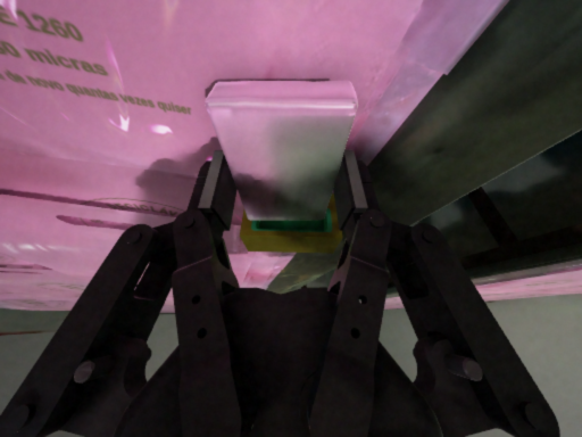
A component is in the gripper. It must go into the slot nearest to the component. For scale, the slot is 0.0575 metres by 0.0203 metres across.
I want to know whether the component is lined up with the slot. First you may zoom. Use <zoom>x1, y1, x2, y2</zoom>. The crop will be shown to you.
<zoom>130, 70, 360, 300</zoom>
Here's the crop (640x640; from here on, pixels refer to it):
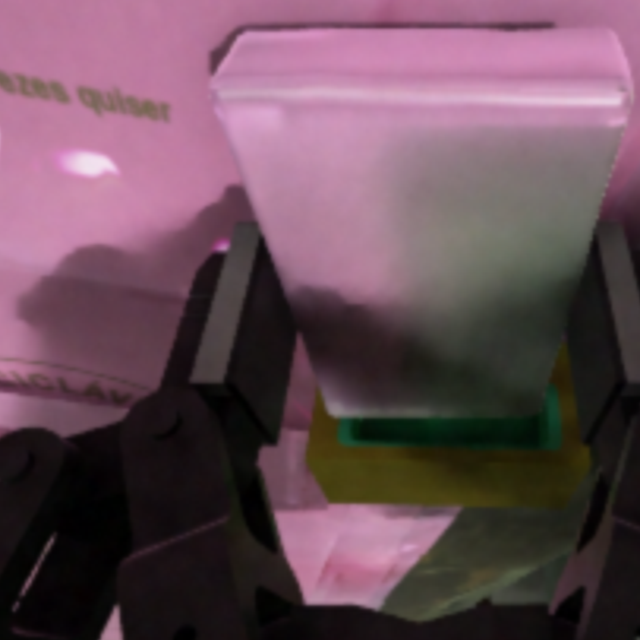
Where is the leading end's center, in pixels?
(434, 390)
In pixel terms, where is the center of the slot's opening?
(450, 412)
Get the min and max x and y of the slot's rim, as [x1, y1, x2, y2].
[349, 381, 550, 446]
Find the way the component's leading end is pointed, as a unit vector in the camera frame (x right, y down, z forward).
[0.00, 0.54, 0.84]
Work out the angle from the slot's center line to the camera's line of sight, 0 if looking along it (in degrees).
30°
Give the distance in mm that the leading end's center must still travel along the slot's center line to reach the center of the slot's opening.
12.9 mm
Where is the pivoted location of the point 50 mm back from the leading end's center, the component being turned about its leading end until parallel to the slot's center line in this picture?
(432, 247)
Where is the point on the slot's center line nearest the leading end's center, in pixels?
(451, 389)
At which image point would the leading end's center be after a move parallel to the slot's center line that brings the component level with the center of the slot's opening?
(434, 414)
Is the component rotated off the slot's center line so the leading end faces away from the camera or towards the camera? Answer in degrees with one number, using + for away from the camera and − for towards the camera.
-3
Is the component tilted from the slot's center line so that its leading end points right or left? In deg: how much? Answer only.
right, 1°
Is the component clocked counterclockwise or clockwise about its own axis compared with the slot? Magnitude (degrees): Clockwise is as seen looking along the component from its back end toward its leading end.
counterclockwise, 1°
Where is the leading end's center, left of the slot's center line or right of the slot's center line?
left
